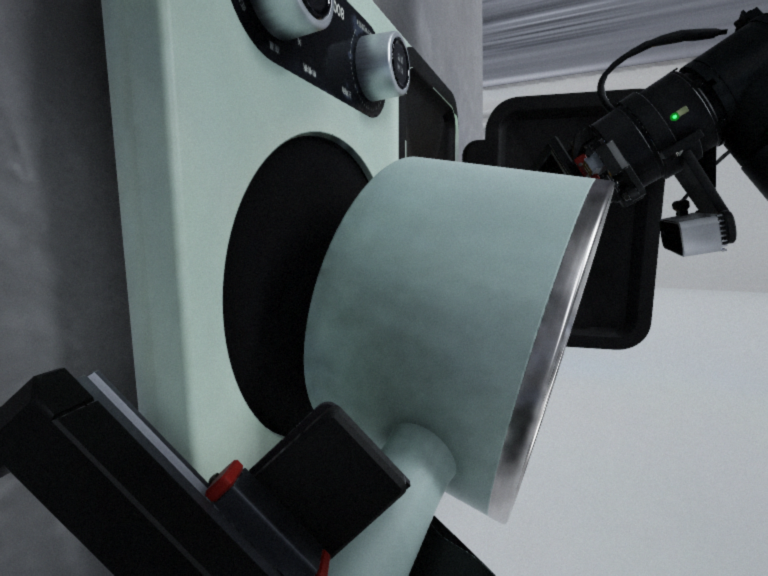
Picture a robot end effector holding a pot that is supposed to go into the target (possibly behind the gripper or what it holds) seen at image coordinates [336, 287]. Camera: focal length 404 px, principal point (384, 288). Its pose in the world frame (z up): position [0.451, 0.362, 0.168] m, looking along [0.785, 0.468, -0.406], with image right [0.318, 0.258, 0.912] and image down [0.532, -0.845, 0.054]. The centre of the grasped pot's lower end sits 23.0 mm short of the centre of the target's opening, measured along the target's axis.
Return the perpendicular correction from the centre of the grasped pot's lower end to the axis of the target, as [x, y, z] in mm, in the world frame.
[-22.7, -9.3, 0.0]
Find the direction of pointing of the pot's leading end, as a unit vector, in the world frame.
[-0.08, 0.21, -0.97]
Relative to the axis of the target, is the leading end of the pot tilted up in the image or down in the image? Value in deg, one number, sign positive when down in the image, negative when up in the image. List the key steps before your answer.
Leading end at (392, 297)
50 mm back along its center line: (476, 324)
If it were straight, that would be at (481, 303)
The difference has a component of 21.5 px down in the image
At about 1.93 px/mm, that's 21.5 / 1.93 = 11.1 mm
Its rear end leans asin(11.1 / 50) = 13° that way, so its leading end points up in the image
=> -13
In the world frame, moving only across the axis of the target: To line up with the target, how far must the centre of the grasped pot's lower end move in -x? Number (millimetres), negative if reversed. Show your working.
Move down in the image ≈ -3.2 mm, along [0.50, -0.87, 0.00]
Move away from the camera ≈ -24.3 mm, along [0.87, 0.50, 0.00]
x: -3.2 × 0.5 + -24.3 × 0.87 = -22.7 mm
=> 22.7
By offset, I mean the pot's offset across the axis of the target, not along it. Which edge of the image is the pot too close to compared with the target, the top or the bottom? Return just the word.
bottom
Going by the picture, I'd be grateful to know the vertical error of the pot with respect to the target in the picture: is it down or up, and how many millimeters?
Down, 3.2 mm
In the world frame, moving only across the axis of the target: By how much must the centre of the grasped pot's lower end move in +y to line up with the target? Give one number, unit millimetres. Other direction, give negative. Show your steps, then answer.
Move down in the image ≈ -3.2 mm, along [0.50, -0.87, 0.00]
Move away from the camera ≈ -24.3 mm, along [0.87, 0.50, 0.00]
y: -3.2 × -0.87 + -24.3 × 0.5 = -9.4 mm
=> -9.4
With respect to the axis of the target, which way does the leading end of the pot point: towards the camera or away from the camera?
away
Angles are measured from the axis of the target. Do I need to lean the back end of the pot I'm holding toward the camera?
No.
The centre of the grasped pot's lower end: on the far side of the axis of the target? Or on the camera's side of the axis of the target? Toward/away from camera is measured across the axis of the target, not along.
far side
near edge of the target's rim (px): (223, 278)
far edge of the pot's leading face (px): (436, 300)
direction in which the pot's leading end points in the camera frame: [-0.86, -0.27, 0.44]
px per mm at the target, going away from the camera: 1.0
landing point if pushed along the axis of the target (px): (356, 294)
